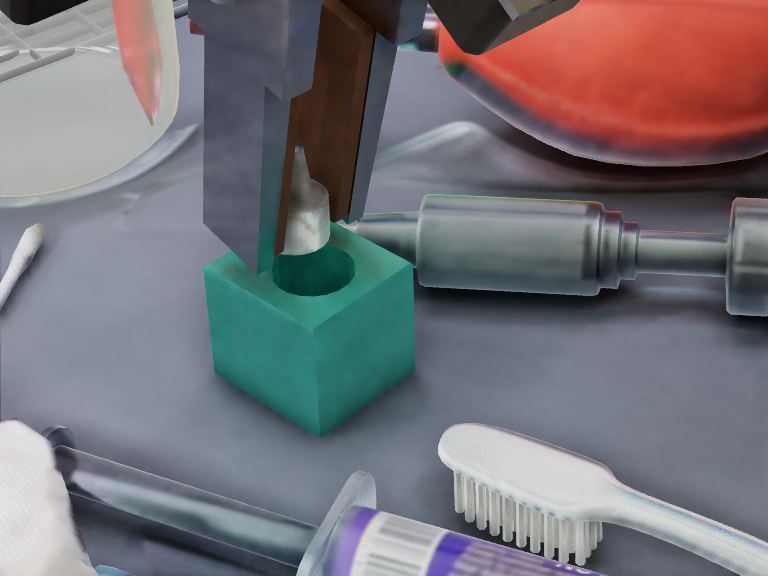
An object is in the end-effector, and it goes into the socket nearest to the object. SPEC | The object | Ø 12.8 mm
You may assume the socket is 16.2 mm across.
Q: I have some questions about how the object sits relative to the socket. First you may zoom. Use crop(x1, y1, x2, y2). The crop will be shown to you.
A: crop(200, 130, 400, 330)
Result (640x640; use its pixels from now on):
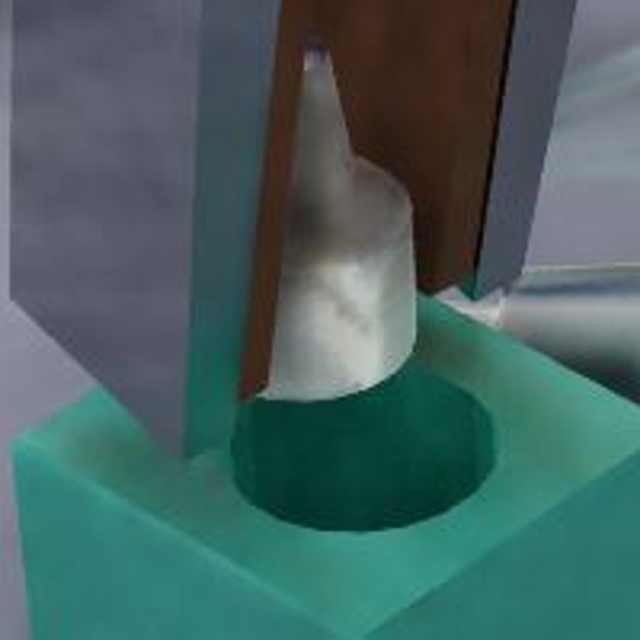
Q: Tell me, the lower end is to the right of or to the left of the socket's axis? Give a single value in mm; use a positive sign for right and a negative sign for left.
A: -2.8
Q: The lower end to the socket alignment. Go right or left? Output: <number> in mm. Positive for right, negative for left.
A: +2.8
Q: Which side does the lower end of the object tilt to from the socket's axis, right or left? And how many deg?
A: Left, 1°
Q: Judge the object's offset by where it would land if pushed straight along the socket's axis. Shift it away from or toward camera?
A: Toward
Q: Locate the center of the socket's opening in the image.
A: [361, 447]
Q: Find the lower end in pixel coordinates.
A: [305, 336]
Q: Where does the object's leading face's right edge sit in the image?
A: [416, 330]
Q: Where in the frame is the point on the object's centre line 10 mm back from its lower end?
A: [298, 195]
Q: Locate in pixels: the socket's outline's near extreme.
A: [367, 532]
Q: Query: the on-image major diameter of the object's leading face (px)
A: 220 px
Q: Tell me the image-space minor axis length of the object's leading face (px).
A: 127 px
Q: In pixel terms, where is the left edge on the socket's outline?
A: [222, 457]
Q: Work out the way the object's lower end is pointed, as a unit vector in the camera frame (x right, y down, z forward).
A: [0.01, 0.80, 0.61]
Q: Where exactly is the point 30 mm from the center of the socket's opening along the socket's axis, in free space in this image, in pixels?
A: [333, 18]
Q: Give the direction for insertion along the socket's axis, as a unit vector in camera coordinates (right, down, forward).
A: [0.03, 0.79, 0.61]
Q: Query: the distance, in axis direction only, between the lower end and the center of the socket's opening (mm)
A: 5.8 mm
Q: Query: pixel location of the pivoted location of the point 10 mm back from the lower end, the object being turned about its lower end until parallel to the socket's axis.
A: [296, 196]
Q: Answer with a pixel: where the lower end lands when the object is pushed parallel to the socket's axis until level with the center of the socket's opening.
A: [311, 415]
